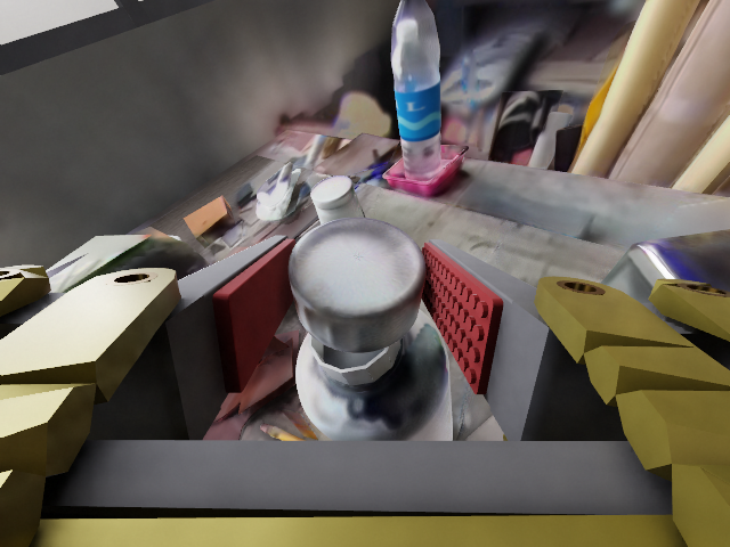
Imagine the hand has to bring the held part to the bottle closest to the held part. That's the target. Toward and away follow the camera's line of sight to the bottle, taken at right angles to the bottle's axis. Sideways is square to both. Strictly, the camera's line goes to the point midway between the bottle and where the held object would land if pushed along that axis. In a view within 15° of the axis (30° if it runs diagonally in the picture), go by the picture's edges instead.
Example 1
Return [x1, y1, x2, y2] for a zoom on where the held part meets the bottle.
[250, 170, 460, 380]
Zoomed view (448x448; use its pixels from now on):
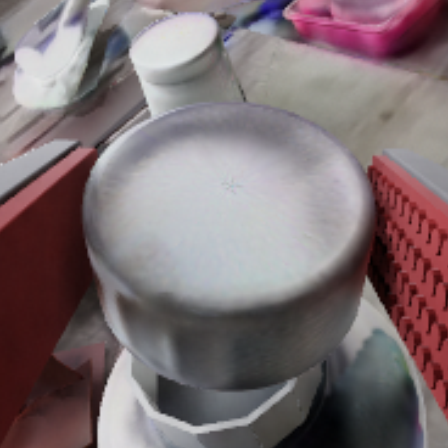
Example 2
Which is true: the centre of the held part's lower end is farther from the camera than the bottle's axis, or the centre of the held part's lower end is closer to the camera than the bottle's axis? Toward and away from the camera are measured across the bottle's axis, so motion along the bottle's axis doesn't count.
closer
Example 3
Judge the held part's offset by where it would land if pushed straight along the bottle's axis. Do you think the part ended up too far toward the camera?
Yes
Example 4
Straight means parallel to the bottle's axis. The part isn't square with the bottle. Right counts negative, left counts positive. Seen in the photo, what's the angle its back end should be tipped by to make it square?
13.9°
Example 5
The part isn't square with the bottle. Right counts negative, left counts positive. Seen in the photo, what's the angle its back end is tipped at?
-13.9°
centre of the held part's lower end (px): [231, 270]
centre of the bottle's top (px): [215, 337]
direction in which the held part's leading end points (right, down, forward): [-0.03, 0.65, 0.76]
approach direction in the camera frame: [0.23, 0.64, 0.74]
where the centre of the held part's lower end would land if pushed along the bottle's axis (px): [257, 333]
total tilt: 15.0°
